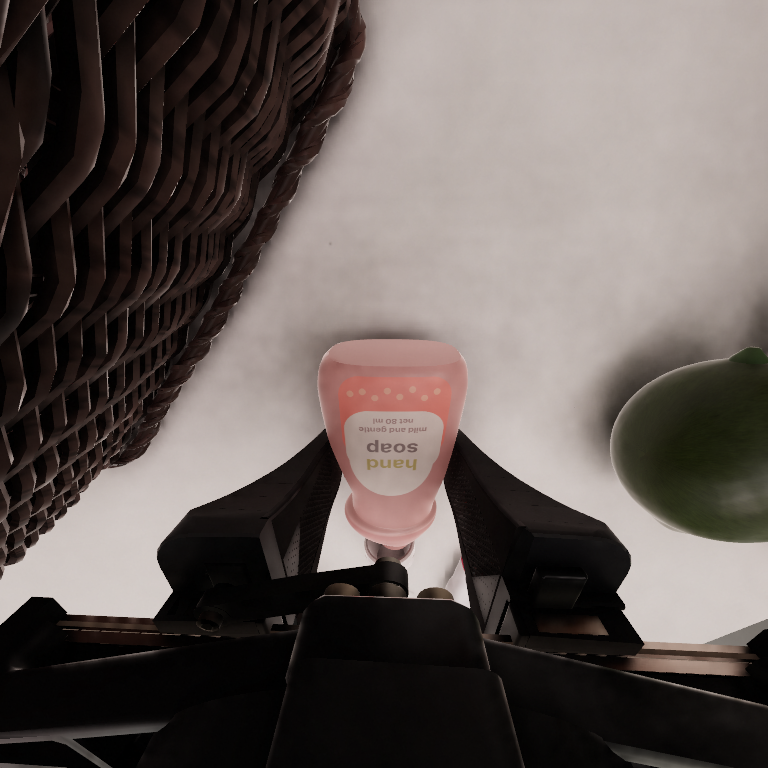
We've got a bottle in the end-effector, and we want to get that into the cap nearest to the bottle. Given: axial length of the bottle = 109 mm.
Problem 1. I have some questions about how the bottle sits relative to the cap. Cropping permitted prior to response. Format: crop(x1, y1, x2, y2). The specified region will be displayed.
crop(280, 390, 470, 580)
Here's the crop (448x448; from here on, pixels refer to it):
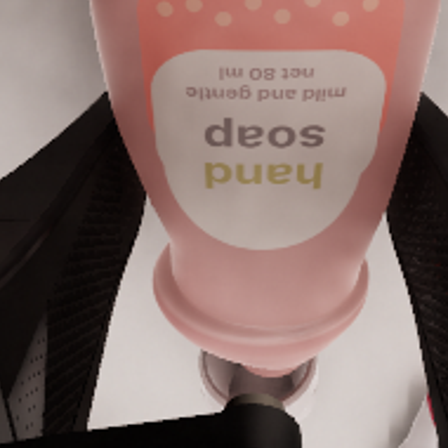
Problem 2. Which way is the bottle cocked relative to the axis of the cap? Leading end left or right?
Left
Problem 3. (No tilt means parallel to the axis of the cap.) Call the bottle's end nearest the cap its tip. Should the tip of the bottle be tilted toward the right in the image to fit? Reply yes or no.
yes
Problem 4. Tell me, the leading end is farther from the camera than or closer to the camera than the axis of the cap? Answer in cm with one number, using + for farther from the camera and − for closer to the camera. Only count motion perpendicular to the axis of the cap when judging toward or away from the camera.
0.1
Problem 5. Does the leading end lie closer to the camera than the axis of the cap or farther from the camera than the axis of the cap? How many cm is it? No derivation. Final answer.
Farther, 0.1 cm
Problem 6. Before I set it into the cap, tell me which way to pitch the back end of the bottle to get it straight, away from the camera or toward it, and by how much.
Away from the camera by 9.9°
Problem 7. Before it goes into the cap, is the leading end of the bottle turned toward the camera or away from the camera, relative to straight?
away
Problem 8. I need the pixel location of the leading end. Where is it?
[269, 335]
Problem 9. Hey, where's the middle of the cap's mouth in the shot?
[257, 352]
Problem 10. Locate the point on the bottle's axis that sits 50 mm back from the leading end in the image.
[276, 187]
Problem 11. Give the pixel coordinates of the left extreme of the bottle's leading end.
[230, 338]
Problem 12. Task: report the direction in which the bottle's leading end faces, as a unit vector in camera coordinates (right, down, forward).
[-0.01, 0.87, 0.48]
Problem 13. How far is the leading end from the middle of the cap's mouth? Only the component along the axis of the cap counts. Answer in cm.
0.3 cm
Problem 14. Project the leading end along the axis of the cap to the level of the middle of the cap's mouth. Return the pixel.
[270, 345]
